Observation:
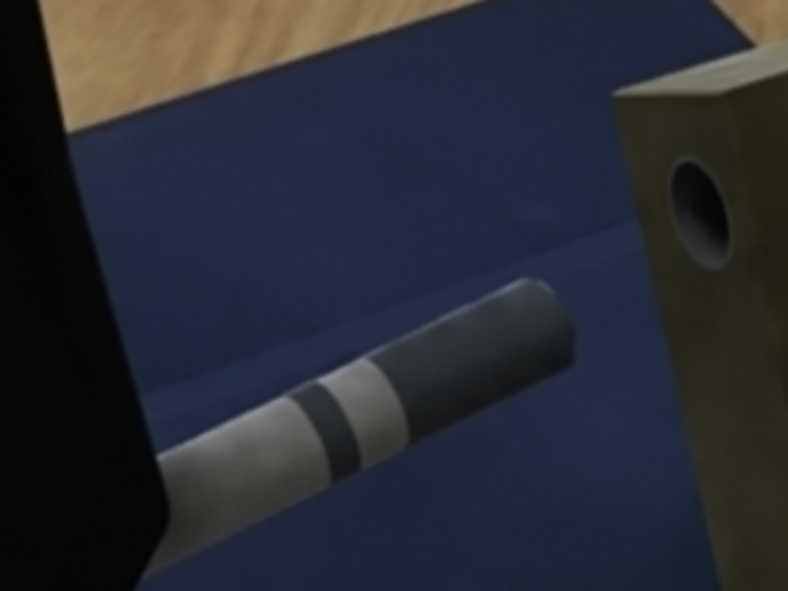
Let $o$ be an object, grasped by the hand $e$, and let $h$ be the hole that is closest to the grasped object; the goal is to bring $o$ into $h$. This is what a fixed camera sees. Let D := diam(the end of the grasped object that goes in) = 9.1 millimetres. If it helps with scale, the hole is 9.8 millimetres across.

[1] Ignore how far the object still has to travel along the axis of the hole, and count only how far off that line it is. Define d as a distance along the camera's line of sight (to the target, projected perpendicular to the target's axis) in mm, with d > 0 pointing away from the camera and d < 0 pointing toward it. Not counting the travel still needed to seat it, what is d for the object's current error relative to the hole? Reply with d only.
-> 4.6
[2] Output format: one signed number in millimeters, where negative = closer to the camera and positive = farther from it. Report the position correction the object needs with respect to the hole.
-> -4.6
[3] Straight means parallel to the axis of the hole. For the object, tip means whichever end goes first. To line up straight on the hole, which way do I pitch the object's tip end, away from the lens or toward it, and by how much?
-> Toward the lens, 3°
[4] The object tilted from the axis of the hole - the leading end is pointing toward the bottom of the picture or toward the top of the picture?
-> up
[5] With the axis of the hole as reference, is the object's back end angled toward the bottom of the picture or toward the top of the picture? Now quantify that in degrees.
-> down, 7°
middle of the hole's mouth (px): (699,214)
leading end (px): (551,321)
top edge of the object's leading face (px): (530,275)
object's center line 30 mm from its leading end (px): (265,460)
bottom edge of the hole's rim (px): (716,266)
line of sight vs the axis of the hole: 63°
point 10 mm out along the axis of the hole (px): (600,246)
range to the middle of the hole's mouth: 20.5 cm
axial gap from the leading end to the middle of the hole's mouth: 0.0147 m
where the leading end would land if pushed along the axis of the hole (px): (694,274)
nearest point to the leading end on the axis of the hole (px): (553,261)
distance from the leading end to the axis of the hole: 0.0068 m
